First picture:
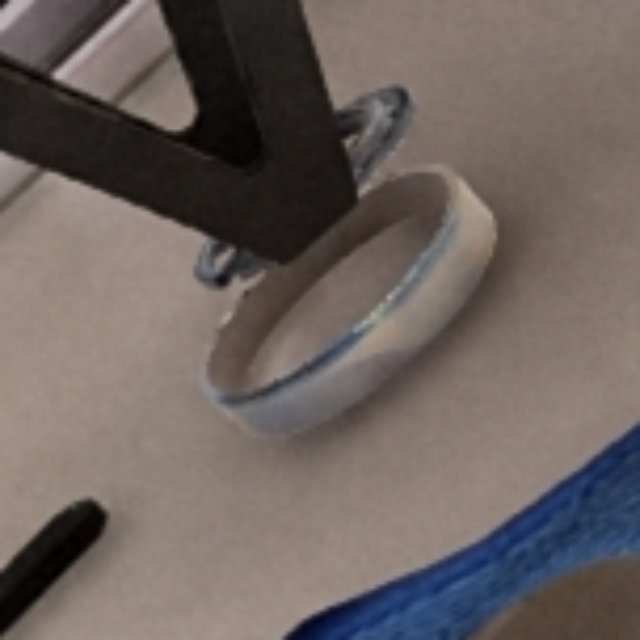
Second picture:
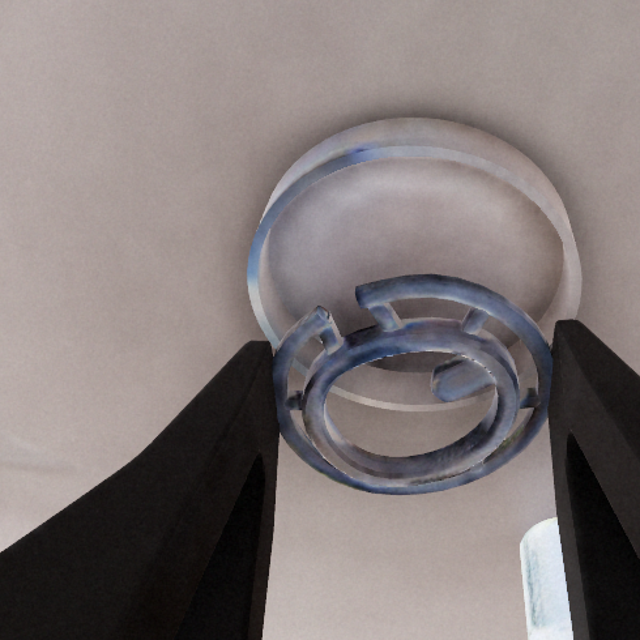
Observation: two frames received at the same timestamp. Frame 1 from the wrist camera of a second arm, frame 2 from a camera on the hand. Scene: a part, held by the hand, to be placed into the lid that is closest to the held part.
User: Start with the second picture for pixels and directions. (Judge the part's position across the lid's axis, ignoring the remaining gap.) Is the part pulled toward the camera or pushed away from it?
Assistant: pushed
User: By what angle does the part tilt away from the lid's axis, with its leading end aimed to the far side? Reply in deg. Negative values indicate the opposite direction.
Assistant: +1
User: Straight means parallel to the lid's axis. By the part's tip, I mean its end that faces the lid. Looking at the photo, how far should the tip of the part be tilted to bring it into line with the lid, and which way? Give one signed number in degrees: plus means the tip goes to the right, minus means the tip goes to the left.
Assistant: 3°
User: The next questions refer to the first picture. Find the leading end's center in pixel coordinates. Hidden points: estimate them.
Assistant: (308, 196)
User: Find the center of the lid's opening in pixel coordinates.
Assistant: (325, 282)
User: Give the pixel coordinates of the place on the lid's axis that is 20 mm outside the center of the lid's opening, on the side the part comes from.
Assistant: (237, 194)
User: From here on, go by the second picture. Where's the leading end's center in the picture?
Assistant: (406, 389)
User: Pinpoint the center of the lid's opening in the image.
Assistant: (413, 294)
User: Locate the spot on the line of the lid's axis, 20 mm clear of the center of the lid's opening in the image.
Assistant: (407, 392)
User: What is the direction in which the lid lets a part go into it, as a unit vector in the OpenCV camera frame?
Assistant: [0.04, -0.44, 0.90]
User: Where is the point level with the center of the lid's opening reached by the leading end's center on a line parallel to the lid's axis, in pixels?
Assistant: (410, 331)
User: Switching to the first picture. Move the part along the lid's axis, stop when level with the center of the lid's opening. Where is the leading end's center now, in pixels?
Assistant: (362, 250)
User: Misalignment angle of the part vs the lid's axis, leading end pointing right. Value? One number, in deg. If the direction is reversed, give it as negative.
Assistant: +1
